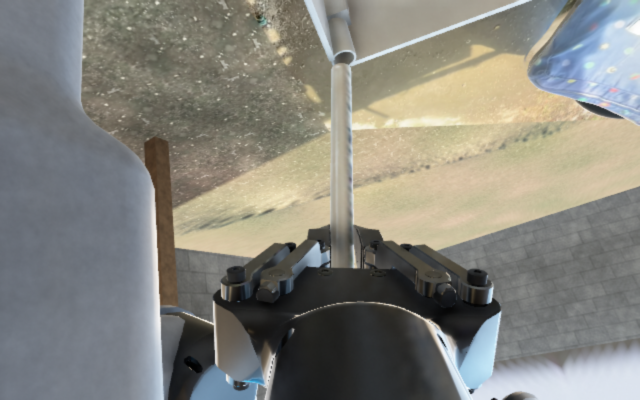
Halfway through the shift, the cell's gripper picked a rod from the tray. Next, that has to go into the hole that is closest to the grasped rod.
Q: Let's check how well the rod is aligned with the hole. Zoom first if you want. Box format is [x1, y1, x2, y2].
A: [310, 20, 420, 130]
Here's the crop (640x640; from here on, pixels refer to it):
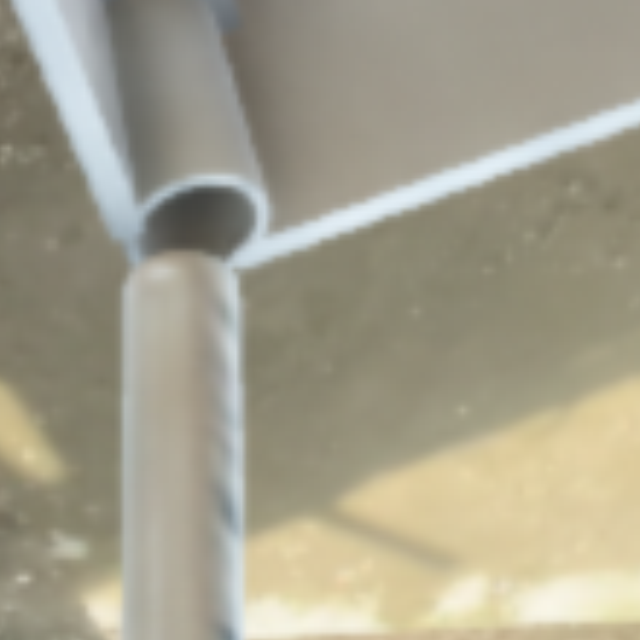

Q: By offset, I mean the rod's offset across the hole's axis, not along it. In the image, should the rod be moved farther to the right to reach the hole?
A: Yes

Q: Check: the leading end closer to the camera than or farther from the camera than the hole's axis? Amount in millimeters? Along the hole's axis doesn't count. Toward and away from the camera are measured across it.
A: farther, 5 mm

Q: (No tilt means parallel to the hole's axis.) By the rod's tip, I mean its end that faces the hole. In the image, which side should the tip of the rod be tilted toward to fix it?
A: Left

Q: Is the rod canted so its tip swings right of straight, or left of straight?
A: Right
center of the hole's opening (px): (196, 230)
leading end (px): (181, 288)
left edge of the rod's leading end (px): (124, 297)
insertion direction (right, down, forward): [-0.19, -0.91, 0.36]
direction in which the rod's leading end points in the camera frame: [0.02, -0.93, 0.36]
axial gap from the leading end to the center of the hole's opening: 3 mm
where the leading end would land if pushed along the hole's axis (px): (175, 267)
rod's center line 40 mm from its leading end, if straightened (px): (254, 558)
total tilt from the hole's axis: 12°
